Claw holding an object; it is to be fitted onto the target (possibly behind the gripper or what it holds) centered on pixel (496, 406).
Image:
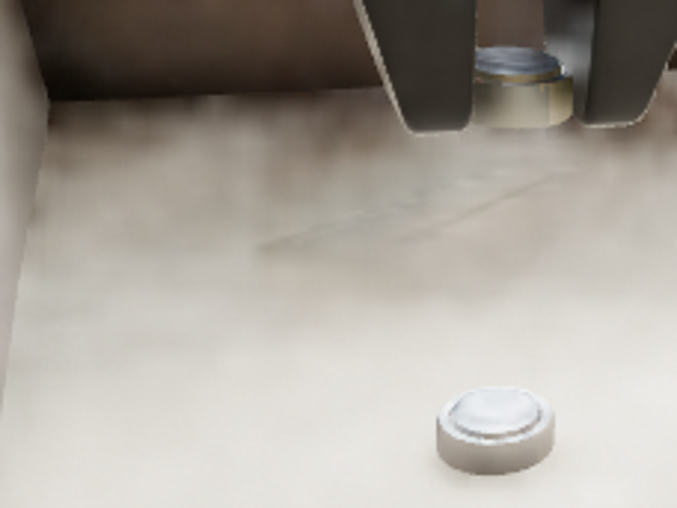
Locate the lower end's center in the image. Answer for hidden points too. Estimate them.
(510, 108)
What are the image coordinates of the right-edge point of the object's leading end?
(576, 110)
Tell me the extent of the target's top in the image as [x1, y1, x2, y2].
[436, 377, 554, 437]
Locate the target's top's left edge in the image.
(436, 408)
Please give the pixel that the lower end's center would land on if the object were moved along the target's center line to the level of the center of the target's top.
(508, 417)
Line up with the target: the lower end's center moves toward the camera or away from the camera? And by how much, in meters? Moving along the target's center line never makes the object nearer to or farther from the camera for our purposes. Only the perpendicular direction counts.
Away, 0.0016 m
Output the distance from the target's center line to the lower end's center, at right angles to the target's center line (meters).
0.0019 m
